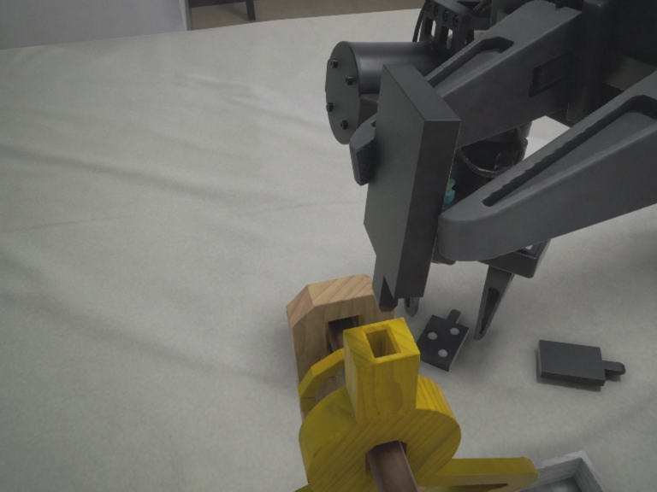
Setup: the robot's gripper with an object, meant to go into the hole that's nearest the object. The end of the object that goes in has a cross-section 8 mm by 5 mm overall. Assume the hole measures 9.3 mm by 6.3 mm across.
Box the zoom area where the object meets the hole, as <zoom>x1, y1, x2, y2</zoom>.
<zoom>270, 180, 490, 400</zoom>
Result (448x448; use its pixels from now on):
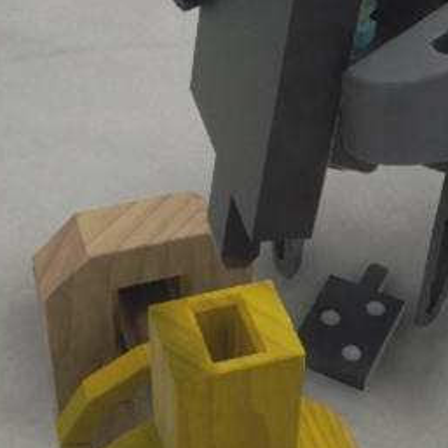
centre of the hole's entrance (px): (224, 328)
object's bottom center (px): (230, 253)
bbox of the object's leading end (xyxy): [208, 234, 252, 273]
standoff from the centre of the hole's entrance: 16 mm
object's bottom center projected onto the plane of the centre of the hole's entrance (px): (228, 336)
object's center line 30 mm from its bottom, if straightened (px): (233, 60)
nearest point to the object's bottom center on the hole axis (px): (226, 245)
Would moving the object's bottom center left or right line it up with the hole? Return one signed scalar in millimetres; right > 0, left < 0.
-1
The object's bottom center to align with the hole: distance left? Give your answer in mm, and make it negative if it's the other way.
1
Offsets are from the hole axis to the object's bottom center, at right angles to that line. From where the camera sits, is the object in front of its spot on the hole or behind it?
in front
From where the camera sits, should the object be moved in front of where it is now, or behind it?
behind
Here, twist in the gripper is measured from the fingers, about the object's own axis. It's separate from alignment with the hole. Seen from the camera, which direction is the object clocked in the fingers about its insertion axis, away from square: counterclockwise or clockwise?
clockwise
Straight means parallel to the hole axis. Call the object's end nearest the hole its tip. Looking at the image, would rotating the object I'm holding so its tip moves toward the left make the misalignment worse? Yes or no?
Yes
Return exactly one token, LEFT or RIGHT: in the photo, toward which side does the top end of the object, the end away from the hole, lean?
RIGHT
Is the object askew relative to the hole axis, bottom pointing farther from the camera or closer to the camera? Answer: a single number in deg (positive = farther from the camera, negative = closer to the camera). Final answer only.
-4
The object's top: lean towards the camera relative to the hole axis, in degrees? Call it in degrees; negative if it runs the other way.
-4
